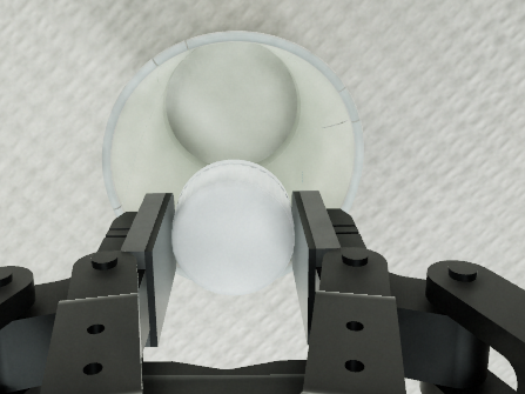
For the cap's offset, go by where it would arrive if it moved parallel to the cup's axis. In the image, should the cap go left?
No
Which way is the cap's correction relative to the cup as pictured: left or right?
Right
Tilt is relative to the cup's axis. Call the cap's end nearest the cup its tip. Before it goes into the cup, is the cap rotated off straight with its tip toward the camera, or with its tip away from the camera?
It's rotated with its tip away from the camera.
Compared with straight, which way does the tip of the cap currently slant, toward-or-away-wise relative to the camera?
Away from the camera
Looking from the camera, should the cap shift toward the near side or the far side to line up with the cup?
Near side
